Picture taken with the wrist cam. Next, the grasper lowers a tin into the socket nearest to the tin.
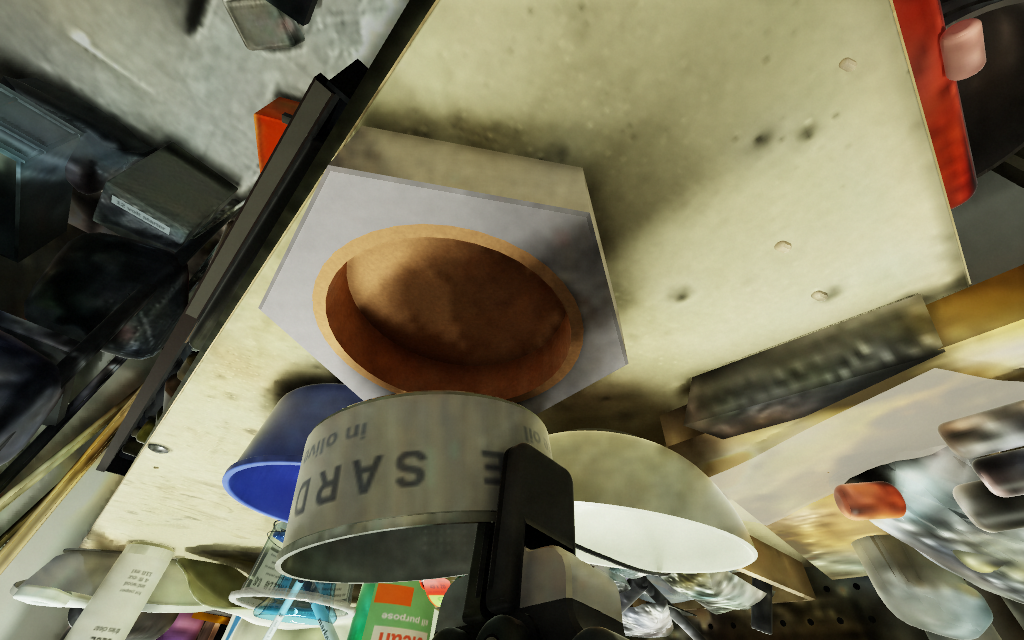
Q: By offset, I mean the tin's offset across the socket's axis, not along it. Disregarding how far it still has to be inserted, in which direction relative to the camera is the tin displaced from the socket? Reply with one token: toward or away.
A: away
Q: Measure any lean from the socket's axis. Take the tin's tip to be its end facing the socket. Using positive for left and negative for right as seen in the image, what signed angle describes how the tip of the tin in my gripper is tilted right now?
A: 10°
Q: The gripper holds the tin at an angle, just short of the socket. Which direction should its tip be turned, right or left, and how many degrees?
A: Right, 10 degrees
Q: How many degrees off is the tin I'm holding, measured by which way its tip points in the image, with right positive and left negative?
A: -10°
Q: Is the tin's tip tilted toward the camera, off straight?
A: Yes.
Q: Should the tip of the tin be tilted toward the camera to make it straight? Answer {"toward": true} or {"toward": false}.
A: {"toward": false}
